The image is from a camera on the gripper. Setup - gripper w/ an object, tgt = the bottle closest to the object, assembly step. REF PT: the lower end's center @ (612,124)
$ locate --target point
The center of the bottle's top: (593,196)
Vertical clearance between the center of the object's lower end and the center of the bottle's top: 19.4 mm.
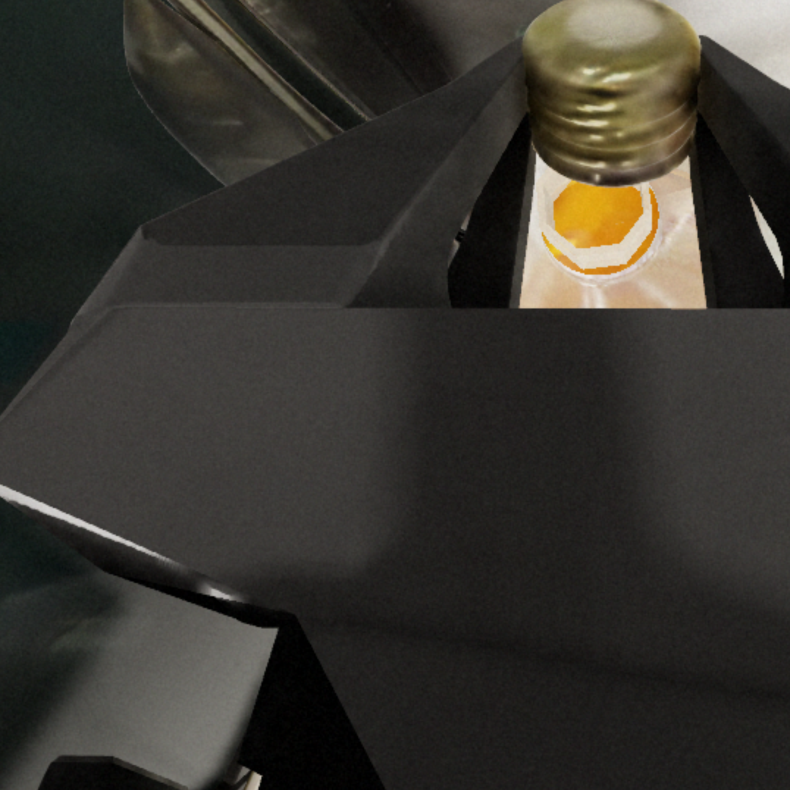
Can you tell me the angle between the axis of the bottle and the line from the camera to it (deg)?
16 deg
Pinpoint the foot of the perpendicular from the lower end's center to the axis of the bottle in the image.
(585,165)
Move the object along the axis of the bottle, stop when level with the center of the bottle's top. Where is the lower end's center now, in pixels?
(617,160)
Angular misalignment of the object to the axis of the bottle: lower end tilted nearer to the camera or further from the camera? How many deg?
Nearer, 24 deg
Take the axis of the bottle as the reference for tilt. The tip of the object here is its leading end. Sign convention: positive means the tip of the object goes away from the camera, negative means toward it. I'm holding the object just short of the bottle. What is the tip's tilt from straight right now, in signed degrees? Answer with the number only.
-24
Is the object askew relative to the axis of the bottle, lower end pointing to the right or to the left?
Left
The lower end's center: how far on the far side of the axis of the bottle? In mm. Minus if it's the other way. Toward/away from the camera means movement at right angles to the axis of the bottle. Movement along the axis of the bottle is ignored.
6.3
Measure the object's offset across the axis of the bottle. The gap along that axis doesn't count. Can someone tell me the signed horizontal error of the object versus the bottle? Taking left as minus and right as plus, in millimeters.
+6.0 mm
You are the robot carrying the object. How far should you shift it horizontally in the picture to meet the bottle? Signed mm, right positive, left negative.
-6.0 mm
